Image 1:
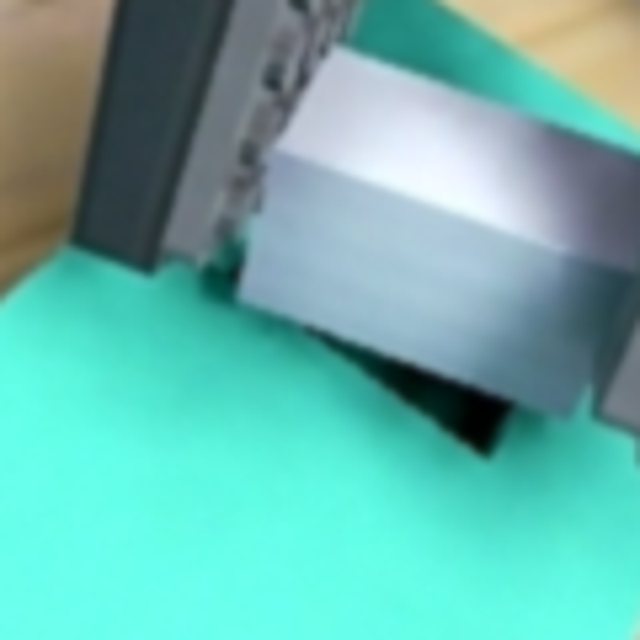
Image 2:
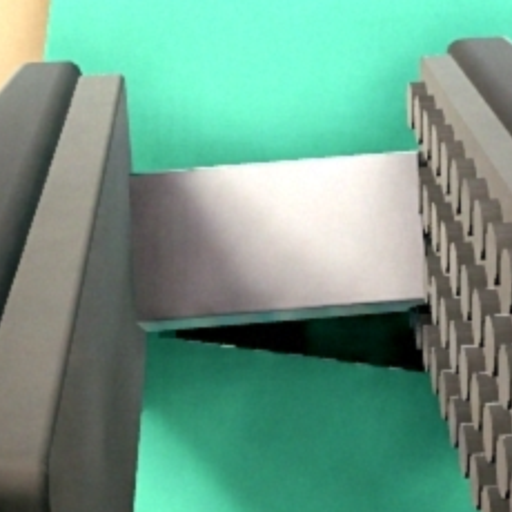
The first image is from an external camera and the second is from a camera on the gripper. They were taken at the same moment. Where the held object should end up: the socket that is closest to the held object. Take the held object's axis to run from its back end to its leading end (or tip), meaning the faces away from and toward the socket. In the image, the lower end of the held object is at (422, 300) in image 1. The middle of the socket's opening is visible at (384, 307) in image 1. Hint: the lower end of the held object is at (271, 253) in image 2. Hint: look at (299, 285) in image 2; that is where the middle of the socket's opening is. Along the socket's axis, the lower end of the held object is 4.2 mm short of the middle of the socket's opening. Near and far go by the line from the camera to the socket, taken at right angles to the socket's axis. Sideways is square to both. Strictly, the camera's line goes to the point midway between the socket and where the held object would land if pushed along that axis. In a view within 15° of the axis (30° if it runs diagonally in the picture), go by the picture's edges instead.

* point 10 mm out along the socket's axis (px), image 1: (448, 201)
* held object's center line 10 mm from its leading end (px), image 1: (467, 178)
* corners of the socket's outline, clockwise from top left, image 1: (204, 258), (291, 173), (553, 354), (489, 460)
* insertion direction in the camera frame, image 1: [-0.35, 0.66, 0.66]
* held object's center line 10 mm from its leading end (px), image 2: (275, 239)
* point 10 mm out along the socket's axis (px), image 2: (284, 279)
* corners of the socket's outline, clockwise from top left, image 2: (175, 198), (444, 231), (424, 372), (158, 337)
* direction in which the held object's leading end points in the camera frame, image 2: [-0.02, -0.04, 1.00]
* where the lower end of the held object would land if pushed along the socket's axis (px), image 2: (277, 257)
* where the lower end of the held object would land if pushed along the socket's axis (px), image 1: (396, 343)
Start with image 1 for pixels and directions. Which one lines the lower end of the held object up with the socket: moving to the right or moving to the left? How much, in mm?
1.8 mm left
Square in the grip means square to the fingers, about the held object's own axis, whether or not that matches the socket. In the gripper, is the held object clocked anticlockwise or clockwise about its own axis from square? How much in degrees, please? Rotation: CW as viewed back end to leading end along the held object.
1 degree anticlockwise
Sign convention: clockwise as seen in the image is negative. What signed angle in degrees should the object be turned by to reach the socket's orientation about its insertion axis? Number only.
-12
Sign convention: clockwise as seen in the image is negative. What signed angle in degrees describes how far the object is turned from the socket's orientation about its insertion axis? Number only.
12
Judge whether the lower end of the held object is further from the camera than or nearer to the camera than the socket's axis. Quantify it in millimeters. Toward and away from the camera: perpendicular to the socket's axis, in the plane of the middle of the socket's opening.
2.1 mm nearer
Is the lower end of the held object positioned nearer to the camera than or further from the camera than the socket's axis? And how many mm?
2.1 mm nearer
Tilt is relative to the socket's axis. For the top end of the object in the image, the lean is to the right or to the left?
left
